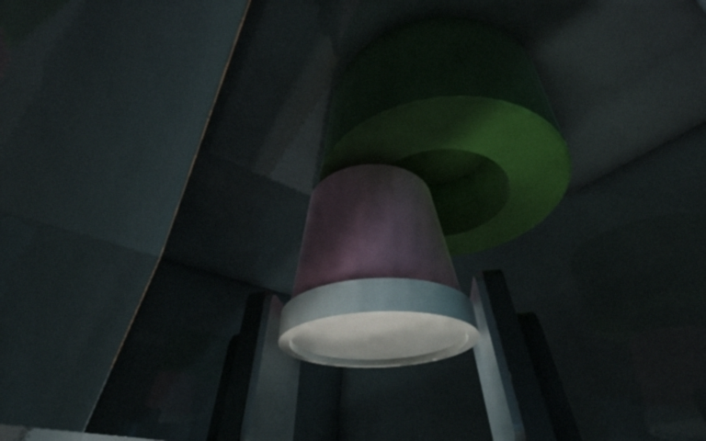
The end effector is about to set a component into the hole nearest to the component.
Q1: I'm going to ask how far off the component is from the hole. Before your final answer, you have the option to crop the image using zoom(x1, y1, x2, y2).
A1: zoom(160, 0, 600, 440)
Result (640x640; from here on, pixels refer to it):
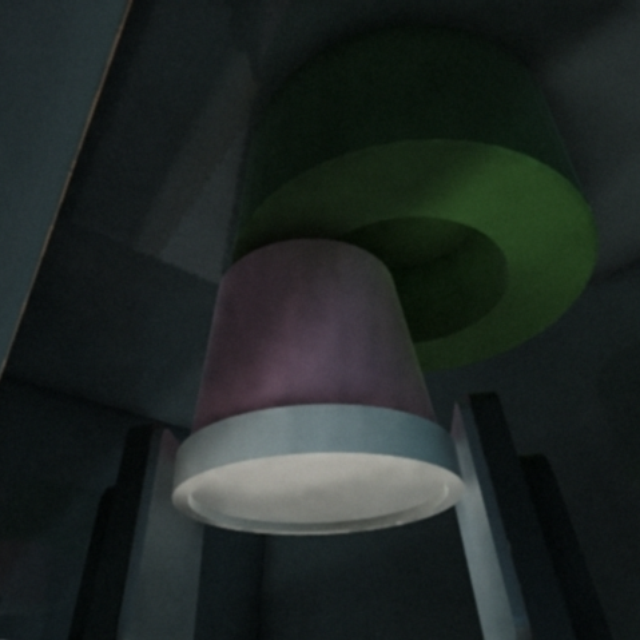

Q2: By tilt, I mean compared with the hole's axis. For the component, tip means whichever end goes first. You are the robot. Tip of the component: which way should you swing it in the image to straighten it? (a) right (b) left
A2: a
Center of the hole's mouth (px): [402, 290]
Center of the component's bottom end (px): [305, 299]
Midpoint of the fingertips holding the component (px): [314, 438]
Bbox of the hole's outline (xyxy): [303, 217, 508, 344]
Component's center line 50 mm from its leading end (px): [316, 503]
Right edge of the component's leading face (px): [394, 291]
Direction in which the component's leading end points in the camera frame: [-0.02, -0.82, 0.57]
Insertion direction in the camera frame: [0.07, -0.81, 0.58]
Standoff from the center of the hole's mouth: 4.2 mm
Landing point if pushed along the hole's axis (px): [306, 286]
